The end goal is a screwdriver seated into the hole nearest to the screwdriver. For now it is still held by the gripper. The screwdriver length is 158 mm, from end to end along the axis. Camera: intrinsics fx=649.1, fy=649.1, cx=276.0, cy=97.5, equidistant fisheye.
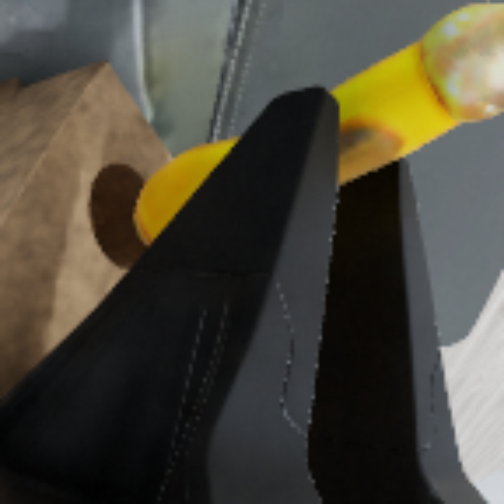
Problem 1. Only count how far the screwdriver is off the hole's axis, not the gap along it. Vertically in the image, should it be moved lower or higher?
Higher

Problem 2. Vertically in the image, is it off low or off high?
Low

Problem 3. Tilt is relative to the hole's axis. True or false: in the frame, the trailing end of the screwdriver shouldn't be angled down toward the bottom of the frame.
False

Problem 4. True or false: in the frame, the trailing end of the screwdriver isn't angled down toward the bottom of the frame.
True

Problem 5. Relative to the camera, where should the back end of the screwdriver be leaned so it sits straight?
Away from the camera

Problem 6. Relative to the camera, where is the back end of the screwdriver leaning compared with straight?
Toward the camera

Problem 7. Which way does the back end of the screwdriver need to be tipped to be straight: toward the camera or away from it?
The back end needs to be tipped away from the camera.
